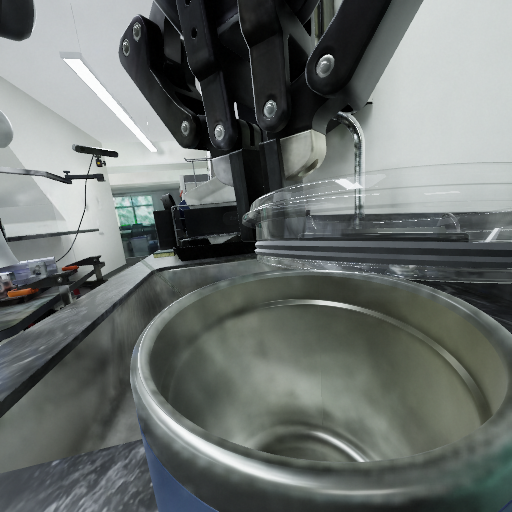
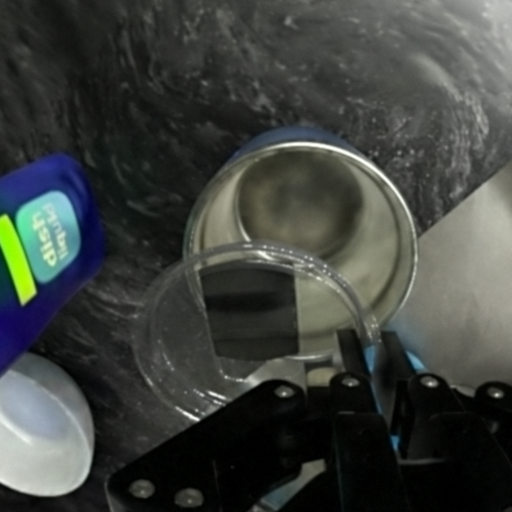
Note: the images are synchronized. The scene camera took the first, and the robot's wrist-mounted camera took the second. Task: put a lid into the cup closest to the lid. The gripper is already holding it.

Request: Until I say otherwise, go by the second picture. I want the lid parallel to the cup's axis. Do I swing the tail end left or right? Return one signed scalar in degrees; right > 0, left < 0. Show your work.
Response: Leading end at (257, 332)
10 mm back along its center line: (255, 349)
If it were straight, that would be at (255, 345)
The difference has a component of 0.2 px left
At about 2.75 px/mm, that's 0.2 / 2.75 = 0.1 mm
Its tail end leans asin(0.1 / 10) = 1° that way, so its leading end points right
=> 1

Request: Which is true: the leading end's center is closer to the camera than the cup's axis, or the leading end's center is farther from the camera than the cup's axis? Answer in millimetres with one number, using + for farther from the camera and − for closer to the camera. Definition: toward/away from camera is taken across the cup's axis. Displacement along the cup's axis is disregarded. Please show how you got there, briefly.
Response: The second picture: leading end at (257, 332), cup at (302, 261)
The first picture: leading end at (372, 263), cup at (299, 306)
Let g be the gap along the axis, d the offset away from the second picture's camera, and s the offset to the right in the second picture
s ≈ -15.7 mm
In the second picture it looks 25.4 mm out along the axis: 0.34 g + 0.93 d + 0.13 s = 25.4
In the first picture it looks 14.0 mm out along the axis: 0.91 g + 0.37 d + 0.18 s = 14.0
Solving: g = 7.6 mm, d = 26.7 mm
=> 26.7

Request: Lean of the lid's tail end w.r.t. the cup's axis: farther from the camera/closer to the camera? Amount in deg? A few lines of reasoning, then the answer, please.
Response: If it were straight, the lid would be seen about 28° from end-on
It's seen about 39° from end-on
Its tail end leans 39 - 28 = 11° farther from the camera, so its leading end points closer to the camera
=> 11° farther

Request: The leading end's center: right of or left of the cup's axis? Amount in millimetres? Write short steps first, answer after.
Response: Leading end at (257, 332), cup at (302, 261)
Gap along the axis ≈ 7.5 mm
Pushed straight in, it lands at (258, 323)
Its miss has a component of 41.1 px left
Scale that way ≈ 2.62 px/mm
Offset = 41.1 / 2.62 = 15.7 mm
=> 15.7 mm left
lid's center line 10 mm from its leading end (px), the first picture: (373, 234)
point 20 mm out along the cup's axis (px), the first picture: (295, 239)
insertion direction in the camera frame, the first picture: [0.09, 0.98, 0.19]
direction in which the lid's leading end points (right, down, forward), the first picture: [-0.02, 1.00, 0.05]
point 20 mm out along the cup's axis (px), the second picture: (303, 281)
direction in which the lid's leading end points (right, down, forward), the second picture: [0.03, -0.62, 0.79]
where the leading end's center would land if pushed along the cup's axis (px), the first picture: (372, 284)

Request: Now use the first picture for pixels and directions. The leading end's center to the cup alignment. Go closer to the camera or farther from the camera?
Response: closer
